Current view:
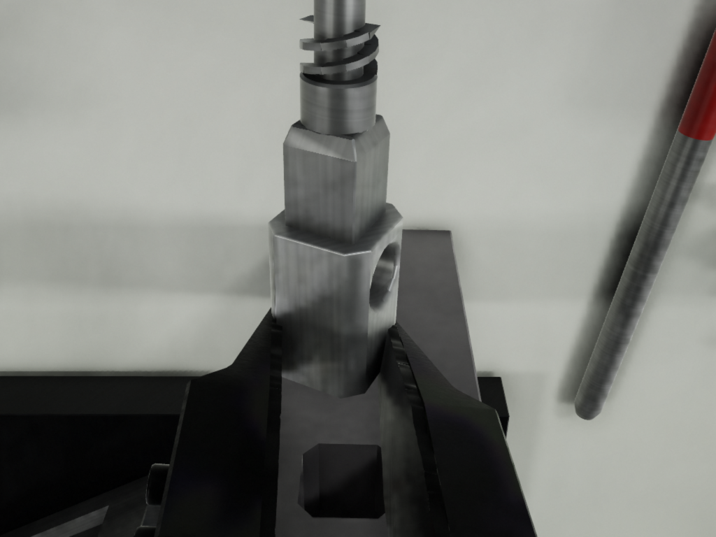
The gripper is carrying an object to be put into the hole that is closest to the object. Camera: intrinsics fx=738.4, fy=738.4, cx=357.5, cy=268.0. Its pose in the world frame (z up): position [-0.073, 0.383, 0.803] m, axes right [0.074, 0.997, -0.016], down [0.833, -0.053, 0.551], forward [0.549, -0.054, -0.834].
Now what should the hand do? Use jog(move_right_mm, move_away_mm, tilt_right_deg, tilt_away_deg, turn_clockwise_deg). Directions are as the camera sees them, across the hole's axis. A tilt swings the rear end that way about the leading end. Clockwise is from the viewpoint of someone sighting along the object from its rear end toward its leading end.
jog(2.5, 0.0, -1, 0, -25)
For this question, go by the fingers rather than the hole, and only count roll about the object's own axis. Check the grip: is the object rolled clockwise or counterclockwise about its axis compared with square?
Clockwise
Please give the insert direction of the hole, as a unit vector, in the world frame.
[1.00, -0.09, 0.00]
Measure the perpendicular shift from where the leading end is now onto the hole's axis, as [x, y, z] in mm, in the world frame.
[0.2, 2.5, 0.0]
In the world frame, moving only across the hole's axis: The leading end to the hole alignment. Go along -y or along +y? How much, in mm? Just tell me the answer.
2.5 mm +y
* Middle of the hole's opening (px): (346, 479)
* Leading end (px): (334, 358)
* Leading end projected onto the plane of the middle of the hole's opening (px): (334, 478)
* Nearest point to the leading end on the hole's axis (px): (348, 358)
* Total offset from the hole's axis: 2.5 mm
